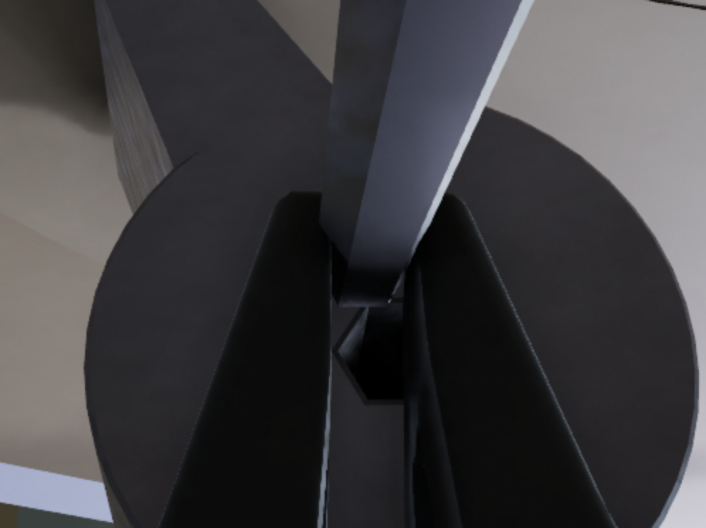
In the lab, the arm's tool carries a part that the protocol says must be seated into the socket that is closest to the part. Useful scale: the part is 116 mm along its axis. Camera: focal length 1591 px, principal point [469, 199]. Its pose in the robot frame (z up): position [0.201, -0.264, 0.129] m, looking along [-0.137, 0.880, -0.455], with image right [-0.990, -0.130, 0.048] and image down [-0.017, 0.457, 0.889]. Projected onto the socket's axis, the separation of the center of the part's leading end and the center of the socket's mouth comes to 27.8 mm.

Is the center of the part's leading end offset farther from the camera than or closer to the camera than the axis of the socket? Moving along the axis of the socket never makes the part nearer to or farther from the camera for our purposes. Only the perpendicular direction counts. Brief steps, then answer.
Leading end at [362, 266], socket at [399, 350]
Gap along the axis ≈ 27.8 mm
Pushed straight in, it lands at [340, 397]
Its miss has a component of 57.9 px closer to the camera
Scale that way ≈ 10.39 px/mm
Offset = 57.9 / 10.39 = 5.6 mm
Answer: Closer

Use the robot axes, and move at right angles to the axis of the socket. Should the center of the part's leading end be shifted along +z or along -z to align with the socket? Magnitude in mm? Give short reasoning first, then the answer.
Move right ≈ 4.4 mm, along [-0.98, 0.00, 0.21]
Move farther from the camera ≈ 5.6 mm, along [-0.21, 0.00, -0.98]
z: 4.4 × 0.21 + 5.6 × -0.98 = -4.6 mm
Answer: -z, 4.6 mm

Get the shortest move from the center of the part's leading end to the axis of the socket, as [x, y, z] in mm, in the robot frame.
[-5.4, 0.0, -4.5]

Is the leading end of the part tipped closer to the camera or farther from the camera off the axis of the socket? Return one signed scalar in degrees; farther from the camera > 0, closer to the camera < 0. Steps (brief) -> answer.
If it were straight, the part would be seen about 25° from end-on
It's seen about 9° from end-on
Its back end leans 25 - 9 = 16° closer to the camera, so its leading end points farther from the camera
Answer: +16

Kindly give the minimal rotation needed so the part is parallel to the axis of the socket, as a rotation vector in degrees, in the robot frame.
[16, 0, -2]

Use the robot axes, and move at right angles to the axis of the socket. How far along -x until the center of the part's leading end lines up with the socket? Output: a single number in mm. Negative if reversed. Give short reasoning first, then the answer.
Move right ≈ 4.4 mm, along [-0.98, 0.00, 0.21]
Move farther from the camera ≈ 5.6 mm, along [-0.21, 0.00, -0.98]
x: 4.4 × -0.98 + 5.6 × -0.21 = -5.5 mm
Answer: +5.5

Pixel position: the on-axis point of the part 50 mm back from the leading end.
[413, 84]

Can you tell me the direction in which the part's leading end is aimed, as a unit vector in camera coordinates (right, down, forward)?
[-0.11, 0.20, 0.97]

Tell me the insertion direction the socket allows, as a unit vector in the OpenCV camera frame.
[-0.13, 0.46, 0.88]
